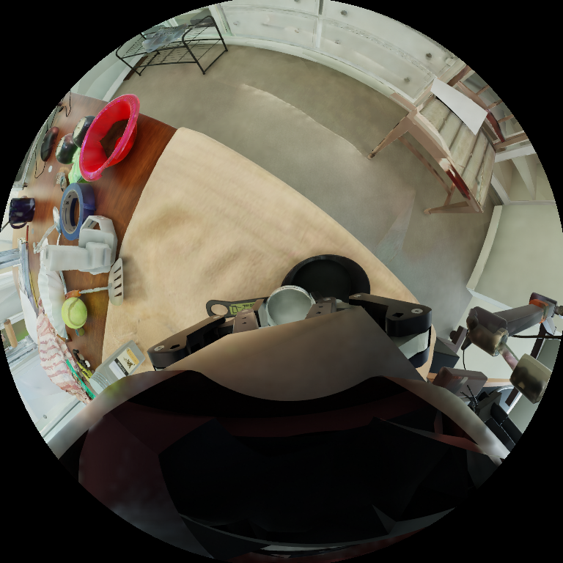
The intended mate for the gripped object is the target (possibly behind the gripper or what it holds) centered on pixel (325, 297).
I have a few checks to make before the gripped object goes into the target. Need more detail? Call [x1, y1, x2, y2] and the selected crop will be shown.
[180, 170, 410, 400]
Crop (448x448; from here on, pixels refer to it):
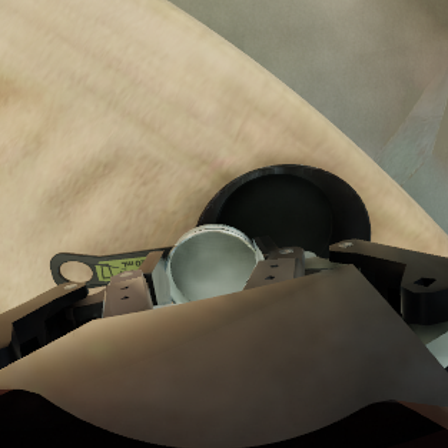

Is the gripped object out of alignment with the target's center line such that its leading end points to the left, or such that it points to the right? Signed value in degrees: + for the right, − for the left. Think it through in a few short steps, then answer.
Leading end at [214, 267]
10 mm back along its center line: [214, 276]
If it were straight, that would be at [214, 275]
The difference has a component of 0.2 px to the left
At about 2.32 px/mm, that's 0.2 / 2.32 = 0.1 mm
Its rear end leans asin(0.1 / 10) = 1° that way, so its leading end points to the right
Answer: 1

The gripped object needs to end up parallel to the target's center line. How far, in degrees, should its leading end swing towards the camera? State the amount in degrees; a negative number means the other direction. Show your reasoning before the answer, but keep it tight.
Leading end at [214, 267]
10 mm back along its center line: [214, 276]
If it were straight, that would be at [214, 275]
The difference has a component of 0.5 px further from the camera
At about 2.16 px/mm, that's 0.5 / 2.16 = 0.2 mm
Its rear end leans asin(0.2 / 10) = 1° that way, so its leading end points nearer to the camera
Answer: -1

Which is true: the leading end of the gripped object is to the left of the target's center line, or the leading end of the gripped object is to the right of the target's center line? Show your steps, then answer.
Leading end at [214, 267], target at [284, 248]
Gap along the axis ≈ 14.6 mm
Pushed straight in, it lands at [215, 257]
Its miss has a component of 69.2 px to the left
Scale that way ≈ 2.04 px/mm
Offset = 69.2 / 2.04 = 33.9 mm
Answer: left
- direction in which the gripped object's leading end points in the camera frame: [0.06, -0.25, 0.97]
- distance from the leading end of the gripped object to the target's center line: 34.0 mm
